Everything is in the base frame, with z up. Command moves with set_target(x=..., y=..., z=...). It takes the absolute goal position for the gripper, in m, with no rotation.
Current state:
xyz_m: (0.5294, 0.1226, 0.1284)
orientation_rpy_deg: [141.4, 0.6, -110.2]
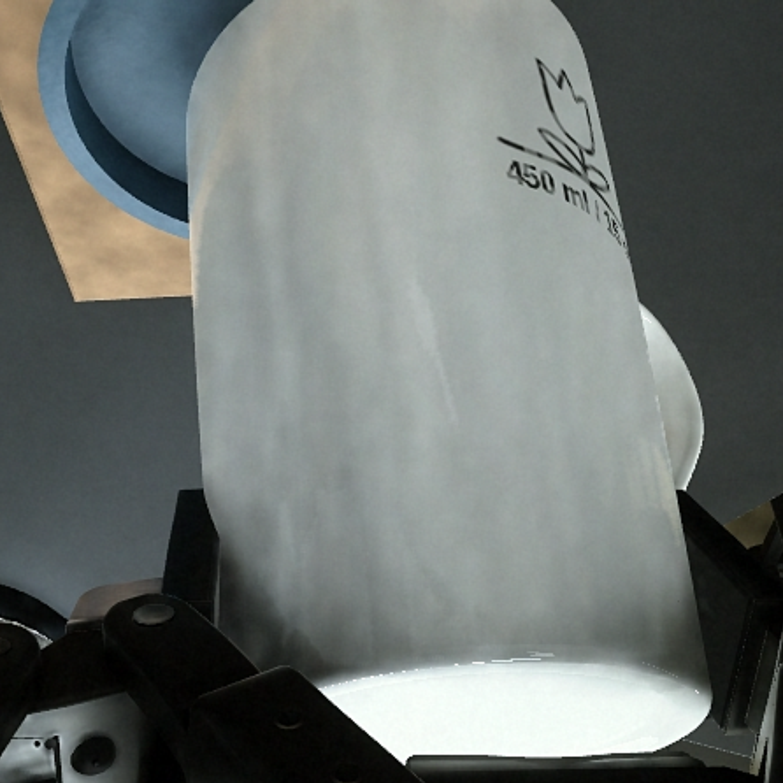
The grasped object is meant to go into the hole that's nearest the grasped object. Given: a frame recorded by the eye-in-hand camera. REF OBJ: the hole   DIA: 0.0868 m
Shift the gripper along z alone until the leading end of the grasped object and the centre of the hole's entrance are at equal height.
set_target(x=0.5294, y=0.1226, z=0.1139)
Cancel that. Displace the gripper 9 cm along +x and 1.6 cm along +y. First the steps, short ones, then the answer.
Now at (0.5294, 0.1226, 0.1284)
Move by (0.0900, 0.0160, 0.0000)
x: 0.5294 + 0.0900 = 0.6194
y: 0.1226 + 0.0160 = 0.1386
z: 0.1284 + 0.0000 = 0.1284
=> set_target(x=0.6194, y=0.1386, z=0.1284)
